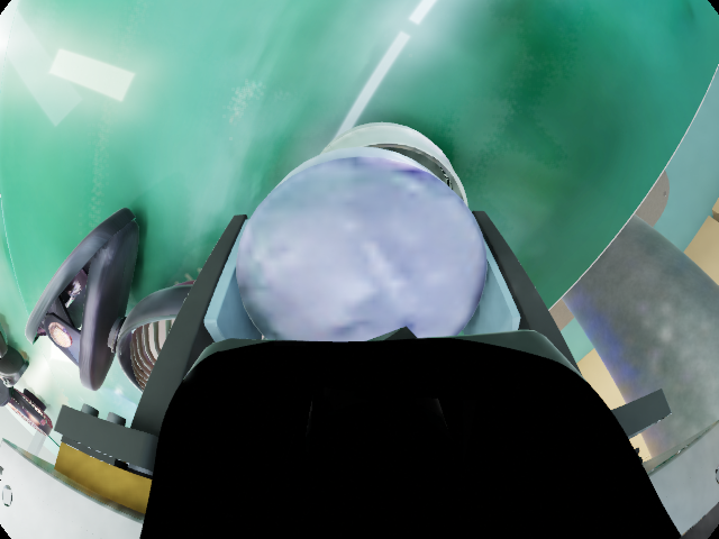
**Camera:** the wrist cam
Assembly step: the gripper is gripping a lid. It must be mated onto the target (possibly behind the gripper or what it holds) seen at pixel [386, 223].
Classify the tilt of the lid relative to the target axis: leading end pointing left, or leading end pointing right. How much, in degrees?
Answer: left, 2°
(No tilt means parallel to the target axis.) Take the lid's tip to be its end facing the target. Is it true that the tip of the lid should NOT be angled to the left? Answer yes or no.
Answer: yes
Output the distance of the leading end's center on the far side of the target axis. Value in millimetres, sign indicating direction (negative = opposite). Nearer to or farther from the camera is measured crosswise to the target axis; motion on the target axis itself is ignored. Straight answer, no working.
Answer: 0.6
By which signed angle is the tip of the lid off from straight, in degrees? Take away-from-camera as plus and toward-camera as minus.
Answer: +5°
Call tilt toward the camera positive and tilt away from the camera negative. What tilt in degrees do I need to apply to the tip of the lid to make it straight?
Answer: +5°
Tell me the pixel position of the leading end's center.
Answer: (360, 254)
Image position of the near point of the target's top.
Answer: (380, 138)
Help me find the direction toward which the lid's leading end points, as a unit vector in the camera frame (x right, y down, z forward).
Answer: [-0.02, -0.49, 0.87]
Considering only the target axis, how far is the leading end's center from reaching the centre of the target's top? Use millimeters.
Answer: 17.8 mm
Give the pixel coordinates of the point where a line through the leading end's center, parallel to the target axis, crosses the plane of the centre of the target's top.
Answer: (360, 227)
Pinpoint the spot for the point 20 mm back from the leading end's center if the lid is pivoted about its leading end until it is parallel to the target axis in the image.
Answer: (360, 298)
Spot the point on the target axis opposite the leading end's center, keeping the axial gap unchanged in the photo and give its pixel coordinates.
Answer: (390, 250)
